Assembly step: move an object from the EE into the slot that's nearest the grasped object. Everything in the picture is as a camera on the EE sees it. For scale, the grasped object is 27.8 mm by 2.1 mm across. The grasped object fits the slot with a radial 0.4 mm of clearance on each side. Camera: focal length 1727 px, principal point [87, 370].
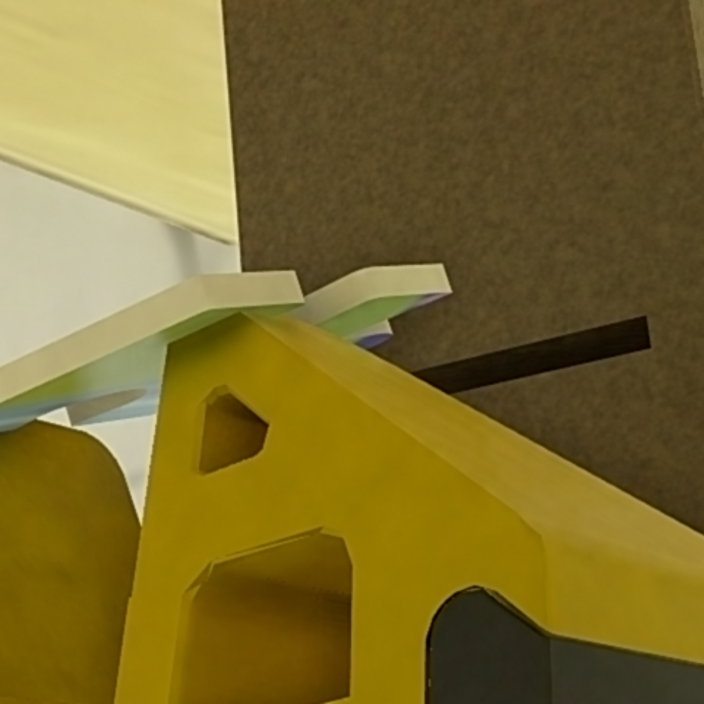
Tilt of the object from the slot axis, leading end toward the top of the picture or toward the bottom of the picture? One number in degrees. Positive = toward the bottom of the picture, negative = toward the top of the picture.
-12

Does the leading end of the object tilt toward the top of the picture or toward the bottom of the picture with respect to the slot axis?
Up

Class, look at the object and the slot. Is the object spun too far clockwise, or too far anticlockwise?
anticlockwise

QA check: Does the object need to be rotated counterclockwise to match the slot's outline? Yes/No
No

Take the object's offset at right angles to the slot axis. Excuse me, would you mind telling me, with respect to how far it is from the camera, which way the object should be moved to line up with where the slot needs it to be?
Nearer the camera
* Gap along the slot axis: 17.1 mm
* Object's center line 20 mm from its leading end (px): [215, 352]
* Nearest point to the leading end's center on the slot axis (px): [380, 331]

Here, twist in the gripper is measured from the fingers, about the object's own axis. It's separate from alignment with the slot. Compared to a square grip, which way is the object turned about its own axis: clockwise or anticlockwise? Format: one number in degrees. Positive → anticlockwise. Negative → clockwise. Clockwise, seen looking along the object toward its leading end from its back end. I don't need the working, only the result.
-1
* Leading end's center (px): [362, 336]
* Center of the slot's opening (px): [489, 369]
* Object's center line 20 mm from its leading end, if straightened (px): [206, 284]

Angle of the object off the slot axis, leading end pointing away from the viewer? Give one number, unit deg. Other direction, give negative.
7

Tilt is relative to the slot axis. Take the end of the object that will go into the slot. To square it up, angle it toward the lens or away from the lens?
Toward the lens
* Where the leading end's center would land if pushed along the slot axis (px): [471, 373]
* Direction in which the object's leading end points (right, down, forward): [0.63, -0.07, 0.77]
